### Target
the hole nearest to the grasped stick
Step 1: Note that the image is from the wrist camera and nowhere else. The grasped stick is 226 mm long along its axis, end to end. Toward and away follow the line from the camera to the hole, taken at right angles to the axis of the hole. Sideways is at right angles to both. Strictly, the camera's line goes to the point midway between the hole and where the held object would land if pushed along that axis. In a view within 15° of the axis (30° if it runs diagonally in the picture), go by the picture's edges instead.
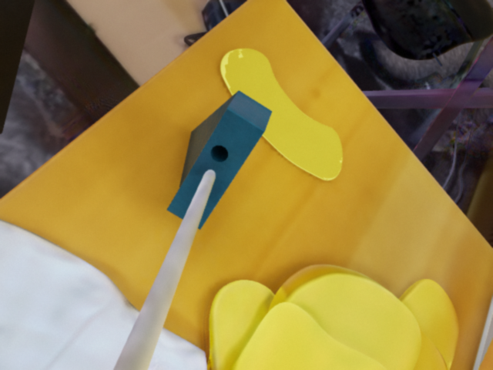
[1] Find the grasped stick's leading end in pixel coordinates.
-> (211, 173)
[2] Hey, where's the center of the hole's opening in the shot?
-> (219, 153)
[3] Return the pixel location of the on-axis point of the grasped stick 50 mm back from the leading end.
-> (185, 236)
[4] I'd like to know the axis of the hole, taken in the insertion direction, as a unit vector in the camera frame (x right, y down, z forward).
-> [0.16, -0.43, 0.89]
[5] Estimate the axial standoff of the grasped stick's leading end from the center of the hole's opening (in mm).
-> 2 mm
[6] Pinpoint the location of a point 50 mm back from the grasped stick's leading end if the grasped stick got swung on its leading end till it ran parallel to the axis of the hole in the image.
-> (177, 234)
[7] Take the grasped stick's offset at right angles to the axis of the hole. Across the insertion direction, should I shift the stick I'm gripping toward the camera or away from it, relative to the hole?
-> I should shift it toward the camera.
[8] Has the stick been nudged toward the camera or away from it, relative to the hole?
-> Away from it
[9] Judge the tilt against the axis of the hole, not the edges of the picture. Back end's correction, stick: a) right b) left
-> b
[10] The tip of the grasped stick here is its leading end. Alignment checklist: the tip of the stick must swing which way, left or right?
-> right
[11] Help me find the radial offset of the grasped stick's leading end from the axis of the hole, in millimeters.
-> 9 mm
